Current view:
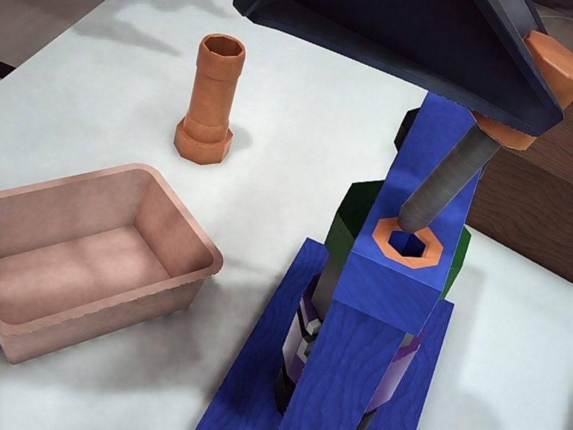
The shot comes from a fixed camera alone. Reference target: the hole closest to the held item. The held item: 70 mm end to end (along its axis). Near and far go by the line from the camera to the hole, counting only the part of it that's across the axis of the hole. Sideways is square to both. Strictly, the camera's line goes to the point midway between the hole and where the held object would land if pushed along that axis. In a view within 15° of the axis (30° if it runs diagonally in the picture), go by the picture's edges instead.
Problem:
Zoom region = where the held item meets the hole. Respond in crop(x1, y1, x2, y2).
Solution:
crop(290, 140, 480, 330)
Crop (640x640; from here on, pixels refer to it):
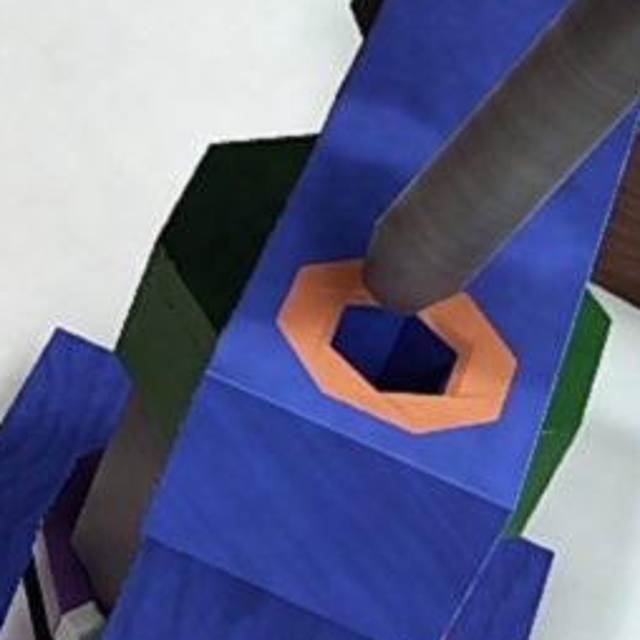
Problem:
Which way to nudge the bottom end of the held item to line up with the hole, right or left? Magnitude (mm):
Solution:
right, 3 mm
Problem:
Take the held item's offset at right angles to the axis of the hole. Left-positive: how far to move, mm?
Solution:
-3 mm
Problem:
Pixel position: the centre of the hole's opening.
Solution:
x=397, y=342
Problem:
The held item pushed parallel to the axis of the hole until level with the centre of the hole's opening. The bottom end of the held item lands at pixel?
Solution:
x=374, y=319
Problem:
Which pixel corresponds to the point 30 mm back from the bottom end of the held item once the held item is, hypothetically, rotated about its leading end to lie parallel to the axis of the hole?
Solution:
x=505, y=39
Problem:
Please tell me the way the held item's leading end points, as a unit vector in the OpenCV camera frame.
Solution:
[-0.50, 0.65, 0.57]
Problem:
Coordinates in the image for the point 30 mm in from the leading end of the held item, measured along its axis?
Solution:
x=590, y=66
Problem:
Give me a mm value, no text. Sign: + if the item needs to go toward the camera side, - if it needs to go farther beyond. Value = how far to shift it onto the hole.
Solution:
2
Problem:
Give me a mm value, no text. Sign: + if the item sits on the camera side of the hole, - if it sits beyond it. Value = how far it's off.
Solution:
-2
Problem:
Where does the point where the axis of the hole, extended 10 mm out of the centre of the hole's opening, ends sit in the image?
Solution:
x=434, y=264
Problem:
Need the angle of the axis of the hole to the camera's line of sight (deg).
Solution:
51°
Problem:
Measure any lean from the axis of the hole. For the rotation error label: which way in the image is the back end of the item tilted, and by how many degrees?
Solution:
Right, 15°
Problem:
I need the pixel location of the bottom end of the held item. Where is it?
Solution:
x=387, y=290
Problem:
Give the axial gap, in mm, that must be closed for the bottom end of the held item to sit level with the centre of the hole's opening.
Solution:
4 mm
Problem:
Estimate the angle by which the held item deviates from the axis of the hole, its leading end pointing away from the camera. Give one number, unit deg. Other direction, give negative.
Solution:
-7
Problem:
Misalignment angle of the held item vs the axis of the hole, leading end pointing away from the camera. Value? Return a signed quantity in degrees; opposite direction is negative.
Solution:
-7
